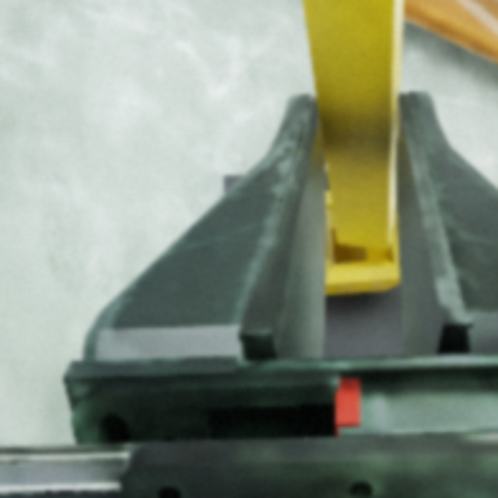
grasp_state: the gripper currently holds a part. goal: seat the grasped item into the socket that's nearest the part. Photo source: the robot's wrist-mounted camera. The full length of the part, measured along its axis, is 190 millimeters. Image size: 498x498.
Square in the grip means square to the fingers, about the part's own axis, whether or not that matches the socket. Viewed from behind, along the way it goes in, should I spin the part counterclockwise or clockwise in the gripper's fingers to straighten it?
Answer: counterclockwise
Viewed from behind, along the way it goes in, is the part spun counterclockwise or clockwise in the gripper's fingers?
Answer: clockwise
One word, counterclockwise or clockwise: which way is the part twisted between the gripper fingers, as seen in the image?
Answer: clockwise
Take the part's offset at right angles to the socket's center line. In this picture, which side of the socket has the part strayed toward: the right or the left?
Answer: It has strayed toward the right.
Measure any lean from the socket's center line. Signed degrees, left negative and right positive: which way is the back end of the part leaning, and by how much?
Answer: -11°
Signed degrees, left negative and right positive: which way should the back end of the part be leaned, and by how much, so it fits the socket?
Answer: +11°
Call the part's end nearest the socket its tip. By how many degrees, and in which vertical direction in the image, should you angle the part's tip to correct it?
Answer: 9° up
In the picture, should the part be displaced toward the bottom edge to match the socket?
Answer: Yes
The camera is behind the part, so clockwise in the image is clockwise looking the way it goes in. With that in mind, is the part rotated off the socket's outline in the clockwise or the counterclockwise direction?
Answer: It's rotated off in the clockwise direction.
